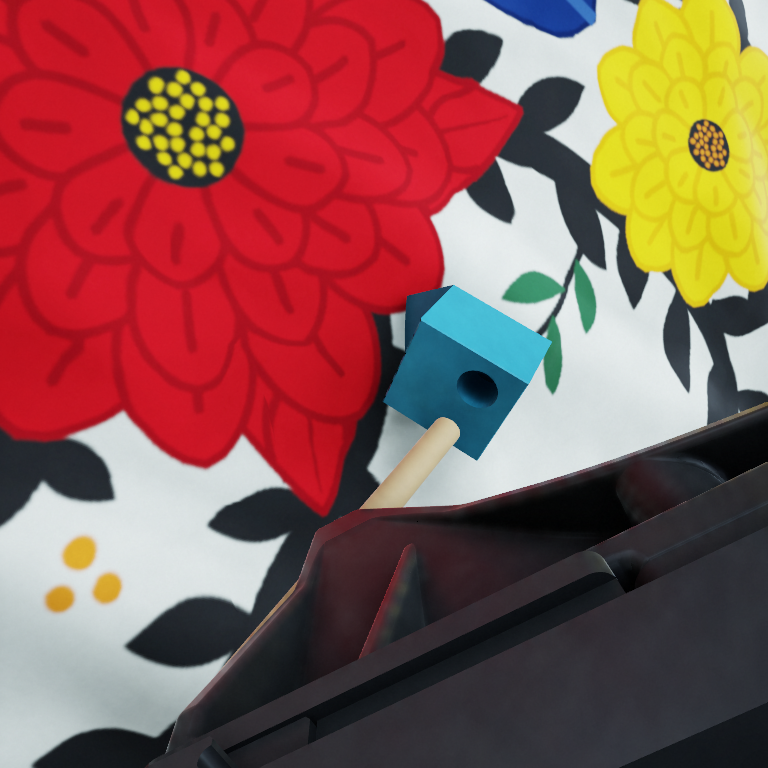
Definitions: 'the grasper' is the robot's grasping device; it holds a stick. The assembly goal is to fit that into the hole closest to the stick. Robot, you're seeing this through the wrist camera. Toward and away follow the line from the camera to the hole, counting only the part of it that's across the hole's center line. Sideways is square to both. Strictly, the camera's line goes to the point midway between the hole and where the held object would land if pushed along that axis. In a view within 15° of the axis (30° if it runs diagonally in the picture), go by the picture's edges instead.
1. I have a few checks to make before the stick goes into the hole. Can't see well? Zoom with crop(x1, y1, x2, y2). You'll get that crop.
crop(390, 330, 590, 530)
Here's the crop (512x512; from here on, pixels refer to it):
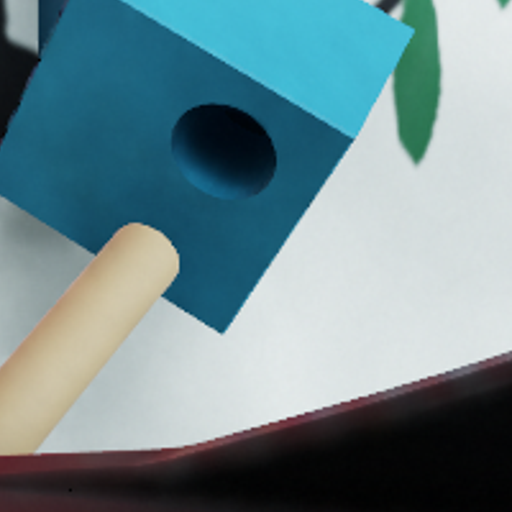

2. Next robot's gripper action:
Tilt the stick's rear end 4.6° right and 10.6° toward the camera, pivoting on its leading end. Shift the stick 4.9 mm toward the camera. Then push it straight in.
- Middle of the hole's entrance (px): (222, 152)
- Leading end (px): (149, 250)
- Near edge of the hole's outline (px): (248, 114)
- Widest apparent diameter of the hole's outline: 112 px
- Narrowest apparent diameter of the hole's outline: 89 px
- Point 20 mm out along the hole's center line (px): (158, 249)
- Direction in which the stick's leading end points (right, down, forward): [0.56, -0.56, 0.61]
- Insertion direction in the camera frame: [0.44, -0.49, 0.75]
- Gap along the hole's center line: 15.2 mm
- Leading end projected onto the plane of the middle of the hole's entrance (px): (198, 177)
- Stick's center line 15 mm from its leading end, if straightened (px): (95, 331)
